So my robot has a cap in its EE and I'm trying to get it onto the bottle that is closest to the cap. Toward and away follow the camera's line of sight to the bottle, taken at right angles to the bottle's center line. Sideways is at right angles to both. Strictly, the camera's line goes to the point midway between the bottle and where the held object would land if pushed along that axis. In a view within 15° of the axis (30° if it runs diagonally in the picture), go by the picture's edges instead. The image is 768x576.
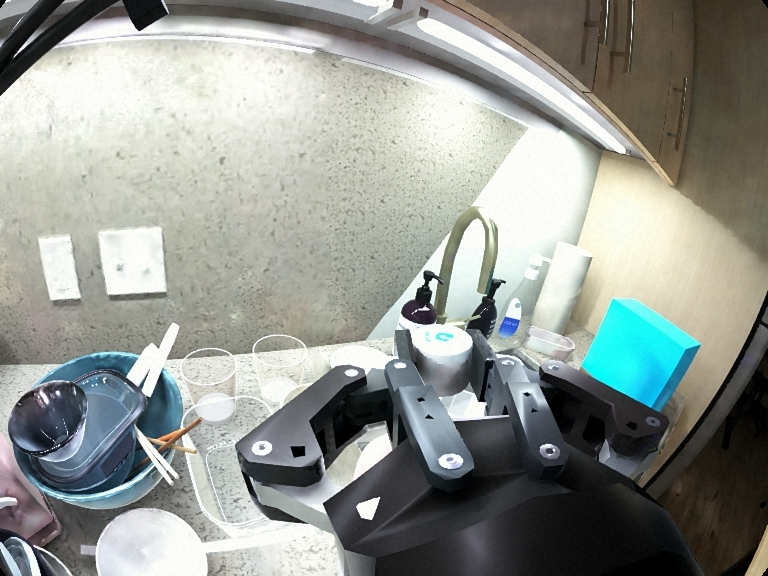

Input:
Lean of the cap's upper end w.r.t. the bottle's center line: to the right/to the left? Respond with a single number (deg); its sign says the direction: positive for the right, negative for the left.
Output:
-9
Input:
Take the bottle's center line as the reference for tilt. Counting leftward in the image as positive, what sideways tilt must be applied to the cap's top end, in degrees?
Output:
-9°
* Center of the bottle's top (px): (461, 404)
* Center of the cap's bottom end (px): (437, 377)
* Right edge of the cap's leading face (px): (469, 384)
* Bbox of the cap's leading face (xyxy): [405, 360, 468, 397]
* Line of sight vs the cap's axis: 54 deg
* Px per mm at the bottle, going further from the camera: 1.2
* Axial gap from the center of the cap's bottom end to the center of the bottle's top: 0.0142 m
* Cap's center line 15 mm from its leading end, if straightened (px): (445, 353)
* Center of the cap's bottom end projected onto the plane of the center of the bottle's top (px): (430, 397)
